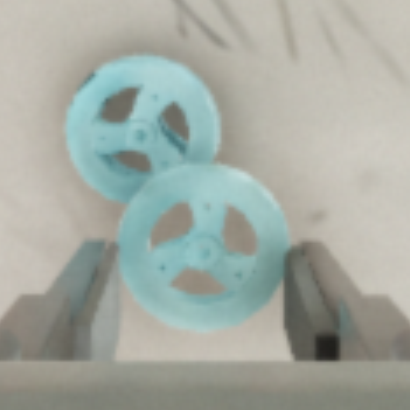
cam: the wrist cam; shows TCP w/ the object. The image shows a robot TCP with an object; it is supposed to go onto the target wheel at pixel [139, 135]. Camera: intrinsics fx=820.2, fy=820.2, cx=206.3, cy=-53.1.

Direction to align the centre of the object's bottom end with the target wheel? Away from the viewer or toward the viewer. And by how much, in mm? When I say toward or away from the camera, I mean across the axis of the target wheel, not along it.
10.5 mm toward
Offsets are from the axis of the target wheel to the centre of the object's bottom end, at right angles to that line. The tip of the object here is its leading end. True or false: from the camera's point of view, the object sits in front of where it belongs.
False
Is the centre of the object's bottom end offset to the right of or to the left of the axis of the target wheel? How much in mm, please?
16.9 mm right
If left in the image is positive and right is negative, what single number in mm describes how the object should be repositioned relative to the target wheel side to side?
+16.9 mm
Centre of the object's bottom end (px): (203, 241)
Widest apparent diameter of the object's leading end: 166 px
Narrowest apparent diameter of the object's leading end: 159 px
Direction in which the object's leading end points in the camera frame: [-0.01, -0.09, 1.00]
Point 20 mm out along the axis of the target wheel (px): (123, 171)
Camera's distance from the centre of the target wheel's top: 16.7 cm
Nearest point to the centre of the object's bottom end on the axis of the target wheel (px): (128, 160)
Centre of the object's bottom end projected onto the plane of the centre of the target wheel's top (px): (207, 208)
